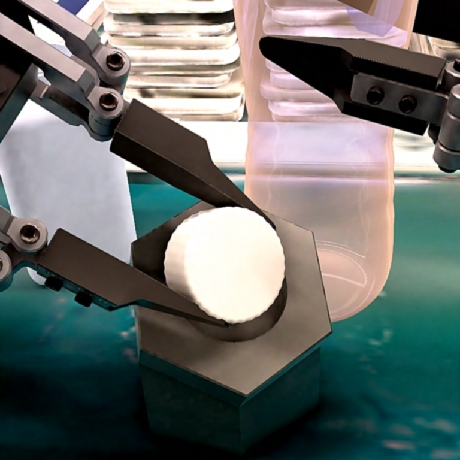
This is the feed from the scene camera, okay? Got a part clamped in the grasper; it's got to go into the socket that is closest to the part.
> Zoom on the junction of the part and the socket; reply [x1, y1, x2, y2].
[70, 170, 310, 410]
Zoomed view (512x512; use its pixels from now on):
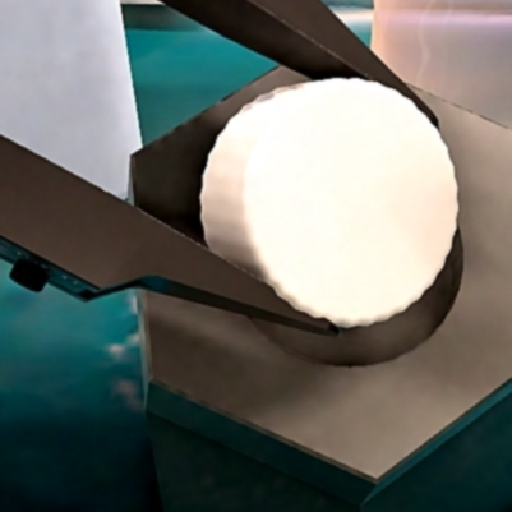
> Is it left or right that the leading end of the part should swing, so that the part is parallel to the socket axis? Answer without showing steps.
right
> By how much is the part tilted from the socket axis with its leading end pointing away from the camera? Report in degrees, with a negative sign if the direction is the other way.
12
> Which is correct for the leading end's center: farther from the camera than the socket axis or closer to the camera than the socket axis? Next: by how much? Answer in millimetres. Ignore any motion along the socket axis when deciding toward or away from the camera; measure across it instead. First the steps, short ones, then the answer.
Leading end at (308, 202), socket at (344, 248)
Gap along the axis ≈ 10.4 mm
Pushed straight in, it lands at (300, 227)
Its miss has a component of 4.0 px farther from the camera
Scale that way ≈ 5.77 px/mm
Offset = 4.0 / 5.77 = 0.7 mm
=> farther, 0.7 mm
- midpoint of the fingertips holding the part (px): (389, 229)
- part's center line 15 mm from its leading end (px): (356, 201)
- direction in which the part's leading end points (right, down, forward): [-0.49, 0.05, 0.87]
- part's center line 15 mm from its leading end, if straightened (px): (321, 163)
